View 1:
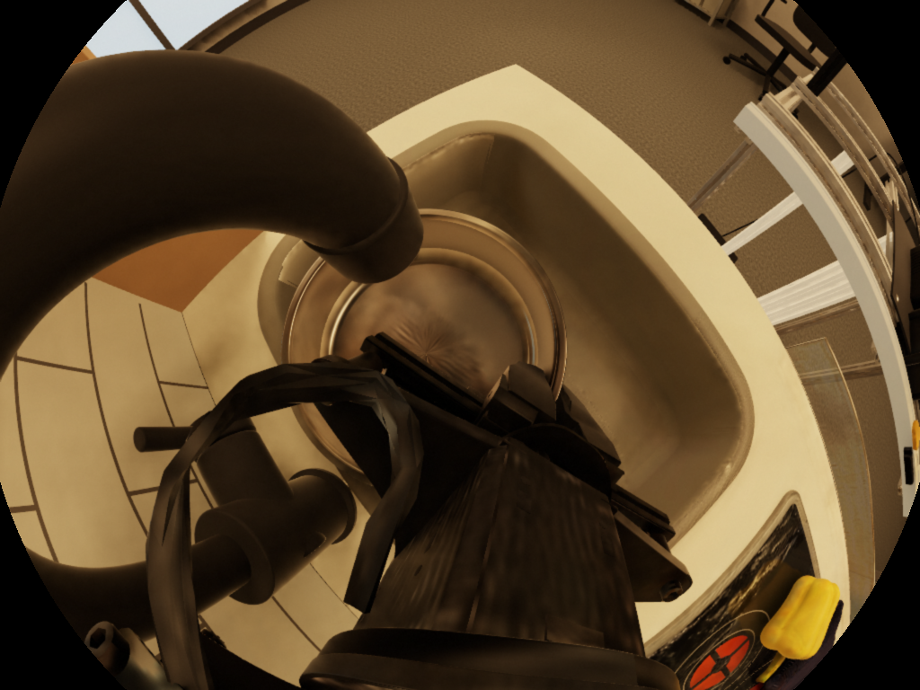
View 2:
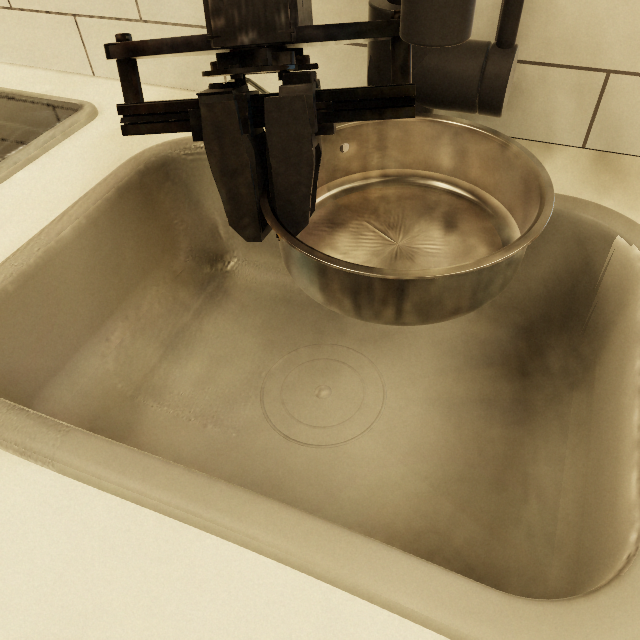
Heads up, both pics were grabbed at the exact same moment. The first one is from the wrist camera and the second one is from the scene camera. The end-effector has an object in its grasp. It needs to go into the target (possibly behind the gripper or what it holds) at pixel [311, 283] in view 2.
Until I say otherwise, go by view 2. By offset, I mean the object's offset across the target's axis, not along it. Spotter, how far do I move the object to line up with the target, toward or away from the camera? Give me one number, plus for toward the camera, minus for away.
+19.4 mm

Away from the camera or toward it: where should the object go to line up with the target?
Toward it

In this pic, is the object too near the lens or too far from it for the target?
Too far

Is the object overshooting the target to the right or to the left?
right

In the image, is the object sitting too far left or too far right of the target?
Right
